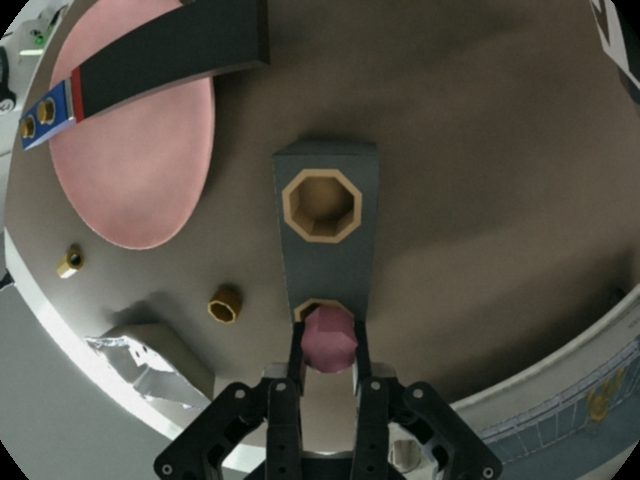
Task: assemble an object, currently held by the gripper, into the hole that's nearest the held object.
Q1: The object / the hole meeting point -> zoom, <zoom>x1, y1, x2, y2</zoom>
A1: <zoom>260, 280, 390, 410</zoom>
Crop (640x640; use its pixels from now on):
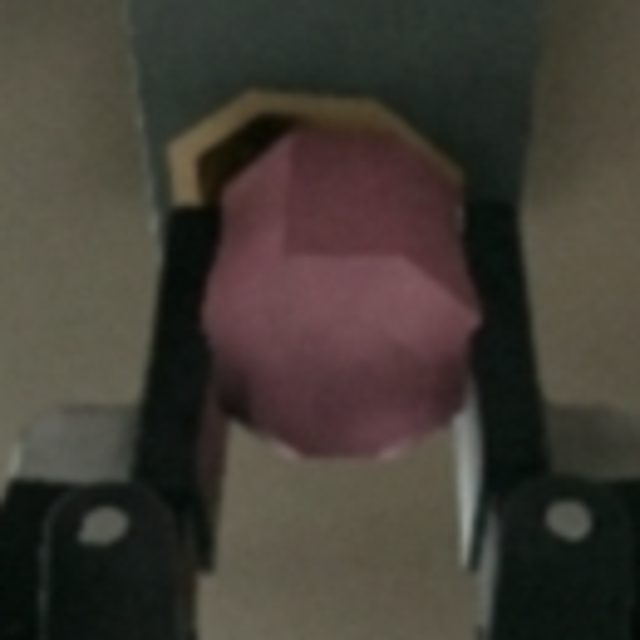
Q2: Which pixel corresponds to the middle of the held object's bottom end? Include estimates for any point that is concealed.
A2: (342, 229)
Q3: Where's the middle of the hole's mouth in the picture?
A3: (315, 202)
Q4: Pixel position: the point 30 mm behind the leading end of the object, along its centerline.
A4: (341, 395)
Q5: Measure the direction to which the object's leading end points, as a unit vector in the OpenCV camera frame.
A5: [0.04, -0.26, 0.96]
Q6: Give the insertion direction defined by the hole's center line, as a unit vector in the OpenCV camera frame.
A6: [0.15, -0.49, 0.86]
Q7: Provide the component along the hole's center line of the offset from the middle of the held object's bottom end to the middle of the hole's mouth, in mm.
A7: 5.9 mm
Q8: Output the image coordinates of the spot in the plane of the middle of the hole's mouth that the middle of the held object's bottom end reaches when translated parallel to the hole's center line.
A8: (348, 194)
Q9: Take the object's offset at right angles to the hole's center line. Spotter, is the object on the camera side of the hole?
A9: Yes
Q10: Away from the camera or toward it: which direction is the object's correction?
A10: Away from the camera.
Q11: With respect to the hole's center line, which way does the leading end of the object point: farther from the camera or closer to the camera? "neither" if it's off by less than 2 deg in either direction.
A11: Farther
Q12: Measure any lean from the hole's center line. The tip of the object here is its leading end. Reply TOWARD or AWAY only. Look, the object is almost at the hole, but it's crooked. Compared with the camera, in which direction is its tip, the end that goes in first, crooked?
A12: AWAY
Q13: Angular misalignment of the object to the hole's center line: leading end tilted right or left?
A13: Left
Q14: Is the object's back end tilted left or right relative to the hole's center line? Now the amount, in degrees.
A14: Right, 5 deg
